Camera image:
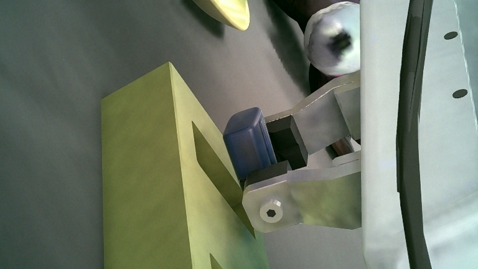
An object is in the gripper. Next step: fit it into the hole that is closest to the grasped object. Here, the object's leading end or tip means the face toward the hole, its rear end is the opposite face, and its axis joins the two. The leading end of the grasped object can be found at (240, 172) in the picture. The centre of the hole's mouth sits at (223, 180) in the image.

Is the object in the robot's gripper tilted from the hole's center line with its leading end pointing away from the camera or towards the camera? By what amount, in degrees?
away, 3°
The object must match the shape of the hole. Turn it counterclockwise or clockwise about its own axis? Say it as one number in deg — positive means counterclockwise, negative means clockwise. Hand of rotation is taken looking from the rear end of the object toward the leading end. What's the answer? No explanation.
16
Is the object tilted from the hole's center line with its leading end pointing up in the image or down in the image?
up
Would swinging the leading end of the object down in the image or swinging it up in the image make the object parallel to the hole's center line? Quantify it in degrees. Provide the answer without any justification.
down, 13°
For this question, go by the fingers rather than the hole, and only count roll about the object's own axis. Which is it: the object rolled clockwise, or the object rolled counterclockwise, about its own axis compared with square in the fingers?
clockwise
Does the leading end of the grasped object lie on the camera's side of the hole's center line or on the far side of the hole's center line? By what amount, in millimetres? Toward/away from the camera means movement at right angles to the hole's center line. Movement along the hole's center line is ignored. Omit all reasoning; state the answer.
far side, 0.2 mm
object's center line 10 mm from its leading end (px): (266, 165)
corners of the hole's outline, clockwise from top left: (191, 119), (247, 197), (256, 242), (197, 162)
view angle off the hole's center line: 77°
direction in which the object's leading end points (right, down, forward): [-0.94, 0.25, 0.24]
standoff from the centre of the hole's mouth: 6.9 mm
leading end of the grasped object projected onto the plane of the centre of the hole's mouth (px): (224, 181)
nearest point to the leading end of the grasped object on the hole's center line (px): (240, 171)
